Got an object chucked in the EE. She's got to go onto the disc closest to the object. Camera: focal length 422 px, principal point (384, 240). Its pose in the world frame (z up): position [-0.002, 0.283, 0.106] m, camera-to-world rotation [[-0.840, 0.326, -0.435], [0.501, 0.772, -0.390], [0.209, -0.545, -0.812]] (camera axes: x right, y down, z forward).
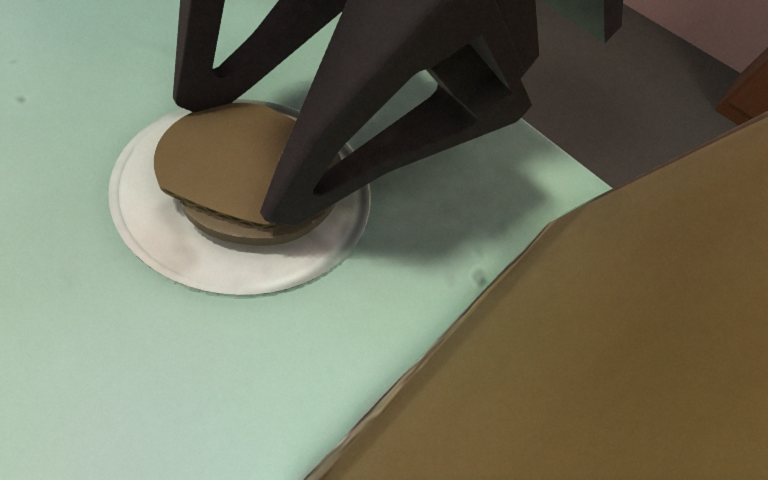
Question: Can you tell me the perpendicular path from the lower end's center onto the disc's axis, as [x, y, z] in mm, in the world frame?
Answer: [-4.4, 1.3, 0.0]
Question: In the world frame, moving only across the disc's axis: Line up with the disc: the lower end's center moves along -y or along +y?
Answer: +y
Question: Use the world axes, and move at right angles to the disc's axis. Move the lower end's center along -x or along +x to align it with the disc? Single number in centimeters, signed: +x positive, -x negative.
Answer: -0.44
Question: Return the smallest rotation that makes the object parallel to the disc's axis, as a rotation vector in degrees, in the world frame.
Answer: [1, 0, 0]
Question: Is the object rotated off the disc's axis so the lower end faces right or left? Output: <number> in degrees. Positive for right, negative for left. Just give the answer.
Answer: -1
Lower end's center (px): (245, 164)
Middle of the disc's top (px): (260, 167)
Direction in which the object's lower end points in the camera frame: [-0.22, 0.54, 0.81]
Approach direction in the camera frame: [-0.21, 0.55, 0.81]
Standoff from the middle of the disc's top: 0.15 cm
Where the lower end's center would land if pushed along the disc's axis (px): (246, 167)
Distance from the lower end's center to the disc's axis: 0.46 cm
